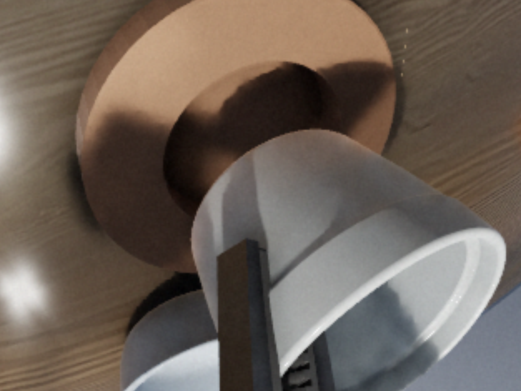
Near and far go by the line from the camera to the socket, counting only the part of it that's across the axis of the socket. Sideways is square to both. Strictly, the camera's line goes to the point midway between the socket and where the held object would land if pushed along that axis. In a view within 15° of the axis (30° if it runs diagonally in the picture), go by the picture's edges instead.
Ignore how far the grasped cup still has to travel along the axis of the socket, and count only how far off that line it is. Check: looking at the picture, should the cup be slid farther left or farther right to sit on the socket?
Farther right
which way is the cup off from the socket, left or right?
left
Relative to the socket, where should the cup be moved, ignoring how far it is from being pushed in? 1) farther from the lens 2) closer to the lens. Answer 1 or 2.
2
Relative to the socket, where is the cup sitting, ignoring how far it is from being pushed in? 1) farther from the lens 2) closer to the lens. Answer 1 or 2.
1
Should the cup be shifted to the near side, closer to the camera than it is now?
Yes
